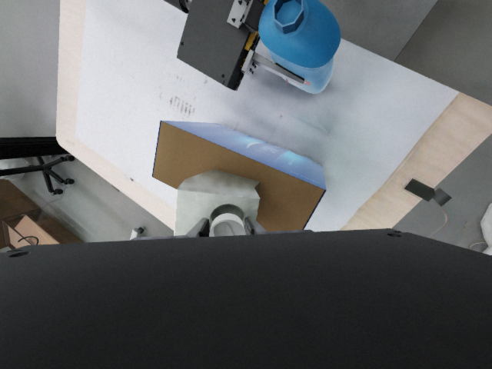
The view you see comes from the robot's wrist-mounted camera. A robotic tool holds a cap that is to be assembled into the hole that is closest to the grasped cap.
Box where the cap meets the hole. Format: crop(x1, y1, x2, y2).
crop(190, 170, 290, 270)
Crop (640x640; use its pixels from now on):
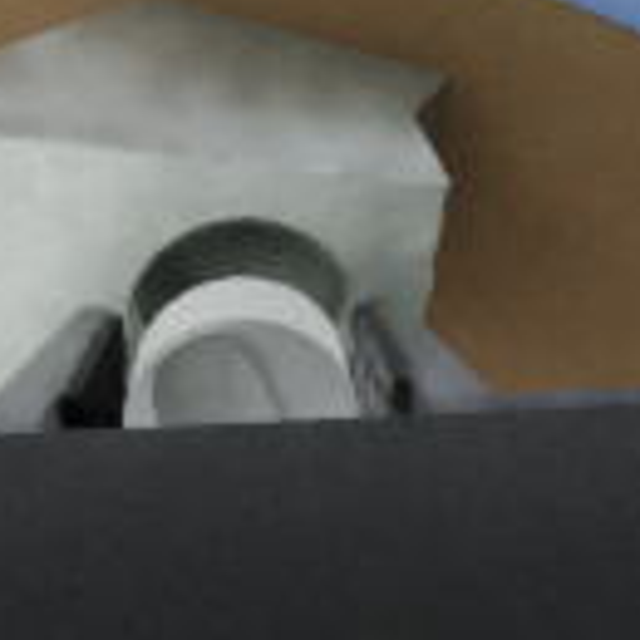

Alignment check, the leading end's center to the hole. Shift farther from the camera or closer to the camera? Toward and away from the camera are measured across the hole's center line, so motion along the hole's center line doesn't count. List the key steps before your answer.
Leading end at (241, 375), hole at (242, 327)
Gap along the axis ≈ 1.7 mm
Pushed straight in, it lands at (240, 370)
Its miss has a component of 43.0 px farther from the camera
Scale that way ≈ 6.0 px/mm
Offset = 43.0 / 6.0 = 7.2 mm
So: closer

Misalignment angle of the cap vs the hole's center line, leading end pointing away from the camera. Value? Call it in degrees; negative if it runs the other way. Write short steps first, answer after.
Leading end at (241, 375)
10 mm back along its center line: (241, 408)
If it were straight, that would be at (242, 411)
The difference has a component of 2.3 px closer to the camera
At about 6.27 px/mm, that's 2.3 / 6.27 = 0.4 mm
Its rear end leans asin(0.4 / 10) = 2° that way, so its leading end points farther from the camera
So: 2
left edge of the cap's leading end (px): (134, 382)
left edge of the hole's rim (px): (124, 334)
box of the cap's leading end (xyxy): [134, 277, 345, 470]
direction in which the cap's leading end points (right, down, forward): [-0.10, -0.23, 0.97]
